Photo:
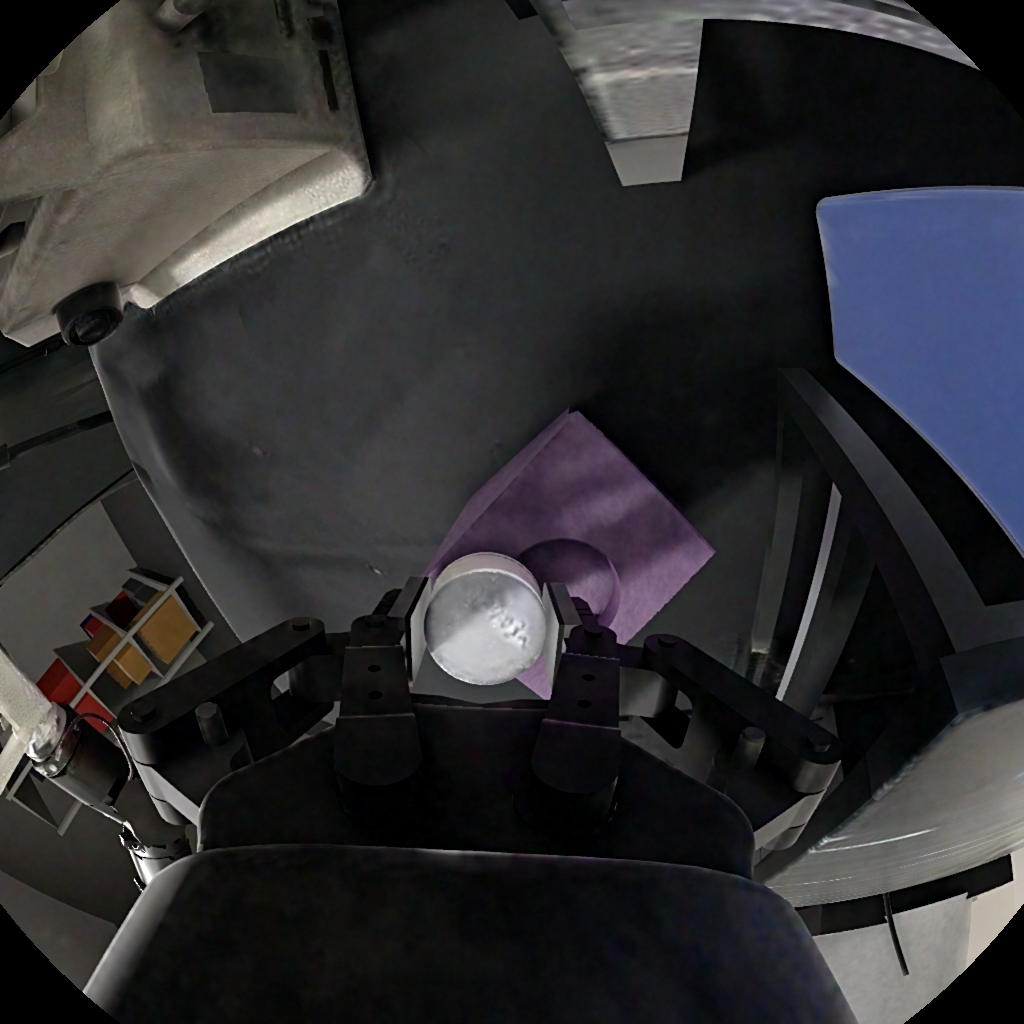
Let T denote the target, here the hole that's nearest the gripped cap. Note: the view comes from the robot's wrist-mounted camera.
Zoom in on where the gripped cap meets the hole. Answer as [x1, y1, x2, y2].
[270, 370, 730, 830]
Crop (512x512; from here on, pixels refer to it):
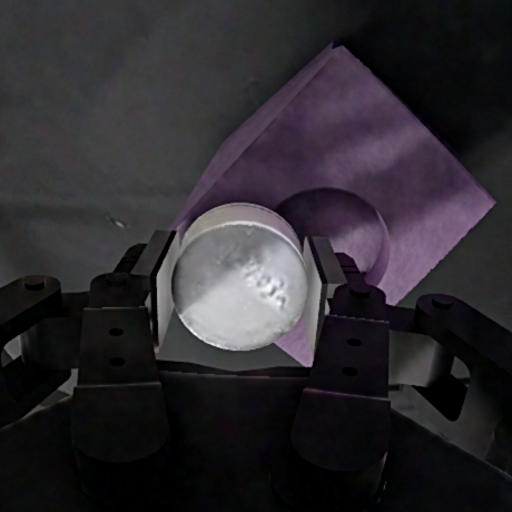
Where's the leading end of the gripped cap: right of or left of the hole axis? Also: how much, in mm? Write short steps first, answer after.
Leading end at (240, 264), hole at (322, 254)
Gap along the axis ≈ 3.6 mm
Pushed straight in, it lands at (241, 260)
Its miss has a component of 82.0 px left
Scale that way ≈ 3.05 px/mm
Offset = 82.0 / 3.05 = 26.9 mm
=> Left, 26.9 mm
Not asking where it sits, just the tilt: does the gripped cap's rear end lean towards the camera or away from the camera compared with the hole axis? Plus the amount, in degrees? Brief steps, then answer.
Leading end at (240, 264)
20 mm back along its center line: (240, 286)
If it were straight, that would be at (235, 290)
The difference has a component of 3.8 px towards the camera
At about 3.16 px/mm, that's 3.8 / 3.16 = 1.2 mm
Its rear end leans asin(1.2 / 20) = 3° that way, so its leading end points away from the camera
=> Towards, 3 degrees
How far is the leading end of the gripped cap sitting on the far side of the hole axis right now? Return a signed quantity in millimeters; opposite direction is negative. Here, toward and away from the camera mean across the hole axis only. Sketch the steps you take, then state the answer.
Leading end at (240, 264), hole at (322, 254)
Gap along the axis ≈ 3.6 mm
Pushed straight in, it lands at (241, 260)
Its miss has a component of 2.9 px away from the camera
Scale that way ≈ 2.82 px/mm
Offset = 2.9 / 2.82 = 1.0 mm
=> 1.0
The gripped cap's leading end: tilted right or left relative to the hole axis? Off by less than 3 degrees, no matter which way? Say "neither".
Left
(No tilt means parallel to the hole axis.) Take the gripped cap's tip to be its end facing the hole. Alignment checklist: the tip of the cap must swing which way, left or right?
right
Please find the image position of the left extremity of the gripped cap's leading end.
(177, 266)
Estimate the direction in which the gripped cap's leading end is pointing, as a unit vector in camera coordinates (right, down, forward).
[-0.05, -0.11, 0.99]
